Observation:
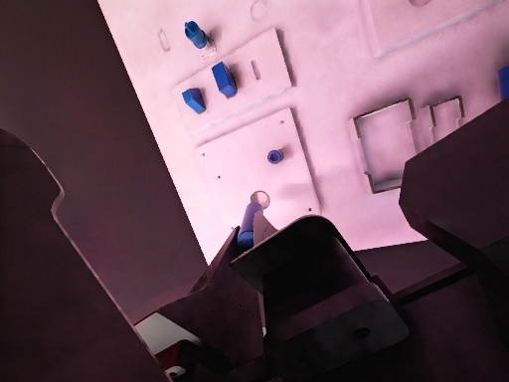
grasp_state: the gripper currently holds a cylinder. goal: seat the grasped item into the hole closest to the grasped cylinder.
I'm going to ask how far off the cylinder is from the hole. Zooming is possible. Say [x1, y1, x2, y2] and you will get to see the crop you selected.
[200, 180, 300, 280]
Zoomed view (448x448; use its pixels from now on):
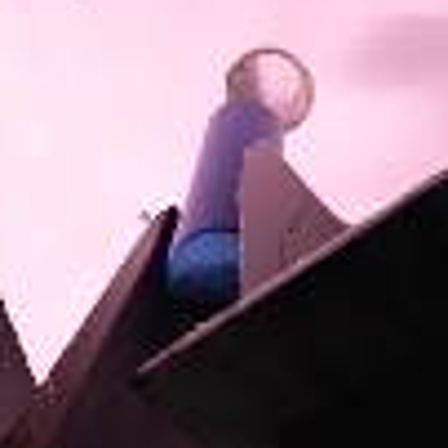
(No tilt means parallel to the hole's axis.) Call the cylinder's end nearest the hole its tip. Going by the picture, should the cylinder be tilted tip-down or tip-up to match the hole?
tip-down
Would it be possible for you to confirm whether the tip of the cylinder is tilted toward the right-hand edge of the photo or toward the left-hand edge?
It is tilted toward the left-hand edge.
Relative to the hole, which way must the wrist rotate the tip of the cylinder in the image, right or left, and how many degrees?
Right, 12 degrees
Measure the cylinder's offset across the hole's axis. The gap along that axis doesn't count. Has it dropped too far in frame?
No
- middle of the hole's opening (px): [269, 91]
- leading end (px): [244, 135]
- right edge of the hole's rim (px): [308, 94]
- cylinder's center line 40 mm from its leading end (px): [228, 244]
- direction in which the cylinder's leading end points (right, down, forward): [0.06, -0.28, 0.96]
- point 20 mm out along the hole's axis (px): [248, 117]
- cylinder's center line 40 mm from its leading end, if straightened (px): [174, 227]
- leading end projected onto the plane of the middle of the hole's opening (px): [284, 84]
